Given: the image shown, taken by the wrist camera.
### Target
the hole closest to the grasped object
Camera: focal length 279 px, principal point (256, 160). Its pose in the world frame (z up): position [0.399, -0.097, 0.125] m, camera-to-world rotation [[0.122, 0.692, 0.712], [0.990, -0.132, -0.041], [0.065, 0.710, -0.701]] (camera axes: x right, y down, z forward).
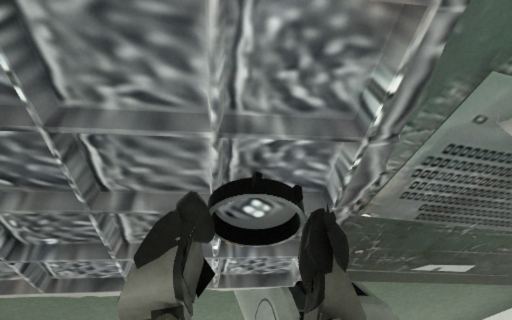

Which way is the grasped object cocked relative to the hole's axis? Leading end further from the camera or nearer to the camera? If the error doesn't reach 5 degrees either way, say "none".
none
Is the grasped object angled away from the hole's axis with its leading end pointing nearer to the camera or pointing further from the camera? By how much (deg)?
1 degree nearer
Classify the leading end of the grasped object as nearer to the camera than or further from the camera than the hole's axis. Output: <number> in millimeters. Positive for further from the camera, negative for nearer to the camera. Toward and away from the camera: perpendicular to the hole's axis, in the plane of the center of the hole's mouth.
3
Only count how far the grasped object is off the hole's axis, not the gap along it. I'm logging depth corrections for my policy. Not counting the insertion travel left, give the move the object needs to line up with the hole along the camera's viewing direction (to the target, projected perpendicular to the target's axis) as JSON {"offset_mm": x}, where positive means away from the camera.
{"offset_mm": -3}
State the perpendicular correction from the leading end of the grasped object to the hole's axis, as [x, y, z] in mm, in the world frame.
[-2.4, 15.0, 0.0]
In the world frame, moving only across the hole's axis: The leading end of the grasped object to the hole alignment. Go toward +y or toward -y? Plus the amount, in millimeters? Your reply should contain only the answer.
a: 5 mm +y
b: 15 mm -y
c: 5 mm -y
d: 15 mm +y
d
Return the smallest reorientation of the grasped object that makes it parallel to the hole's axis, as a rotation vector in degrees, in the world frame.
[-4, 0, 0]
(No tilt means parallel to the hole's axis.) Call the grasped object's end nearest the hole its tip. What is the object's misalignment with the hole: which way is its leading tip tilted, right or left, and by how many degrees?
Right, 4 degrees
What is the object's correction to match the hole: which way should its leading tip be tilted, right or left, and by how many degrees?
Left, 4 degrees
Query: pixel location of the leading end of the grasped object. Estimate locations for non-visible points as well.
(255, 203)
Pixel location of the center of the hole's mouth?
(282, 180)
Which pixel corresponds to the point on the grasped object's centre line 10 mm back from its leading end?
(255, 220)
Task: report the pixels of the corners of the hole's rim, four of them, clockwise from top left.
(218, 137), (362, 142), (328, 210), (217, 210)
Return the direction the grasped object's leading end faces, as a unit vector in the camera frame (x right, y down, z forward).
[0.01, -0.72, 0.69]
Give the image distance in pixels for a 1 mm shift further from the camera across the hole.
1.2
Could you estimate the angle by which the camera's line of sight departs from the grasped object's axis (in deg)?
55
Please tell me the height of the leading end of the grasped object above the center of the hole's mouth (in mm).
11
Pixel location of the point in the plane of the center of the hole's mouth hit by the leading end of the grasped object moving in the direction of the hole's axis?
(254, 186)
